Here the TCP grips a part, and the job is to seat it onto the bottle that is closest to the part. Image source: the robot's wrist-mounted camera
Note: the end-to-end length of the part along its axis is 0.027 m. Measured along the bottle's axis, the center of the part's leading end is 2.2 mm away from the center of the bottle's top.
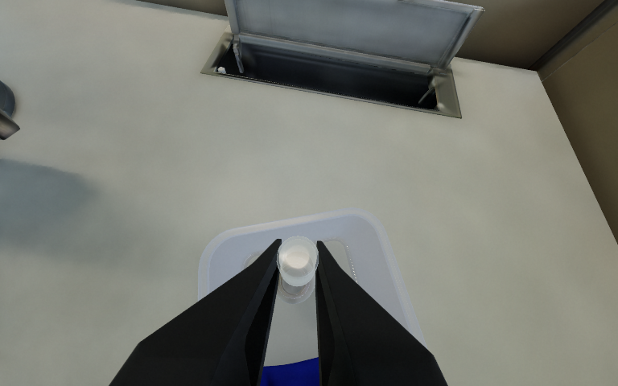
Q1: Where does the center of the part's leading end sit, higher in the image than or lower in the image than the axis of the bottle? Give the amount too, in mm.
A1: higher, 7.9 mm
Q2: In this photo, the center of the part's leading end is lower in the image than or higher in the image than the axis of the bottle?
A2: higher
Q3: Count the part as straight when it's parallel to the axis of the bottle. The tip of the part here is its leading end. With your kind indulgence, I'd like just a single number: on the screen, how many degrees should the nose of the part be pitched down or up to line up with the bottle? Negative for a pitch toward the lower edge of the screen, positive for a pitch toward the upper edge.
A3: +9°
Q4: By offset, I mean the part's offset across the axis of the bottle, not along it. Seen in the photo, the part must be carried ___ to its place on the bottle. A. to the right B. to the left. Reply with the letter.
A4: B
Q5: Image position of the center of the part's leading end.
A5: [297, 267]
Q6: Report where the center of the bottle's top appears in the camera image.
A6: [293, 281]
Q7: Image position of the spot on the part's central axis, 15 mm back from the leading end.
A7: [297, 261]
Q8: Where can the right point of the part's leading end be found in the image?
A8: [315, 267]
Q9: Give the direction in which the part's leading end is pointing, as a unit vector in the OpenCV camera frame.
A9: [-0.05, 0.54, 0.84]
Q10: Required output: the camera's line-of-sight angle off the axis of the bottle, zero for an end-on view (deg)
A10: 2°
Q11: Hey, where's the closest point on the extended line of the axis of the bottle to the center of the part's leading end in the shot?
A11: [293, 281]
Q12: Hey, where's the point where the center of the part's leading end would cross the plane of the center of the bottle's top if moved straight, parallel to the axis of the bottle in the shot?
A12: [297, 267]
